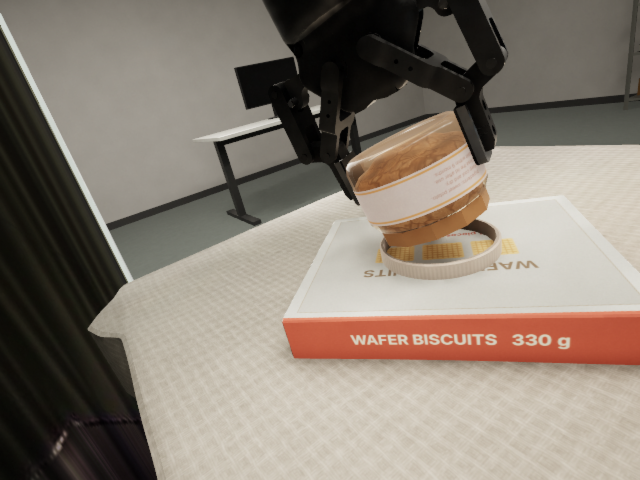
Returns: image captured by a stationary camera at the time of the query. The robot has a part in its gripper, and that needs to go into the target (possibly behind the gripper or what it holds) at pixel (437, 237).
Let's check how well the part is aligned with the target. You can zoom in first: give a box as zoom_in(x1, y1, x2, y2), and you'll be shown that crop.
zoom_in(330, 110, 540, 320)
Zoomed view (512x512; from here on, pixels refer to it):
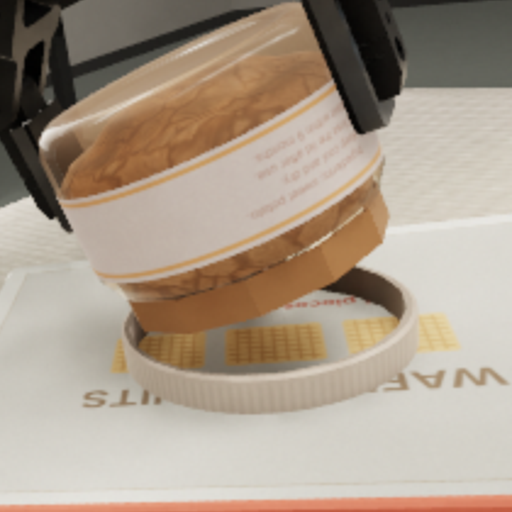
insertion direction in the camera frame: [0.22, 0.90, 0.38]
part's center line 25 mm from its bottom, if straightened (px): [245, 184]
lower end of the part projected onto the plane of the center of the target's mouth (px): [259, 309]
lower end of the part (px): [254, 266]
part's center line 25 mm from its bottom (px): [220, 190]

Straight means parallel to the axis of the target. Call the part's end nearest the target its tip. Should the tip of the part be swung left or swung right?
It should be swung left.
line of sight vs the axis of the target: 65°
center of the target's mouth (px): [260, 310]
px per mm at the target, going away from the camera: 1.4

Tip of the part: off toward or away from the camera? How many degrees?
Toward, 3°
